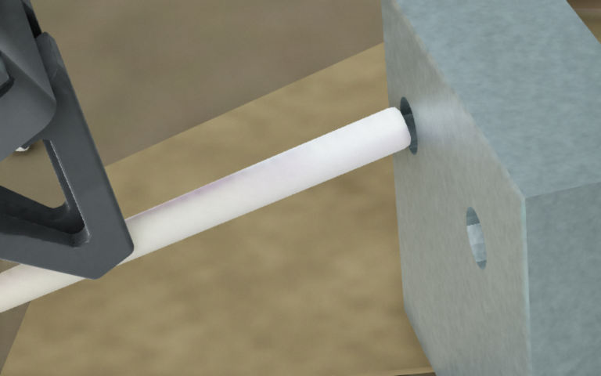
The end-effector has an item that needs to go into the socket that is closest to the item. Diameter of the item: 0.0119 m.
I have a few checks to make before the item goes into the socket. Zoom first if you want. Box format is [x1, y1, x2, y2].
[260, 10, 440, 190]
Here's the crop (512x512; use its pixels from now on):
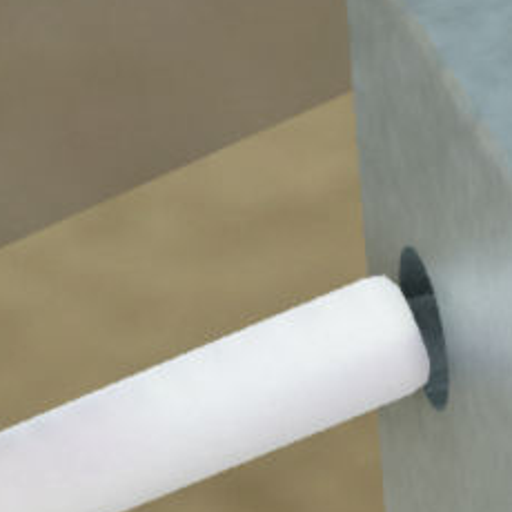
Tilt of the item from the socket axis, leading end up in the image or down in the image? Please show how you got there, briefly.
Leading end at (413, 325)
30 mm back along its center line: (124, 445)
If it were straight, that would be at (110, 387)
The difference has a component of 59.6 px down in the image
At about 10.48 px/mm, that's 59.6 / 10.48 = 5.7 mm
Its rear end leans asin(5.7 / 30) = 11° that way, so its leading end points up in the image
=> Up
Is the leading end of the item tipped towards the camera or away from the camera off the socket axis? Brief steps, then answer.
If it were straight, the item would be seen about 78° from end-on
It's seen about 85° from end-on
Its rear end leans 85 - 78 = 7° away from the camera, so its leading end points towards the camera
=> Towards
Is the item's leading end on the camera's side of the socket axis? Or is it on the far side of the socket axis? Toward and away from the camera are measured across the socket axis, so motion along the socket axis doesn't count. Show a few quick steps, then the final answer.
Leading end at (413, 325), socket at (423, 328)
Gap along the axis ≈ 1.4 mm
Pushed straight in, it lands at (426, 322)
Its miss has a component of 4.1 px towards the camera
Scale that way ≈ 2.25 px/mm
Offset = 4.1 / 2.25 = 1.8 mm
=> Camera's side
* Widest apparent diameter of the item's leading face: 117 px
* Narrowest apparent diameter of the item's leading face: 10 px
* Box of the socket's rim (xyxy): [399, 246, 449, 410]
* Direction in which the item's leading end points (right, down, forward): [0.92, -0.38, 0.03]
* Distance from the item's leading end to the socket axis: 1.9 mm
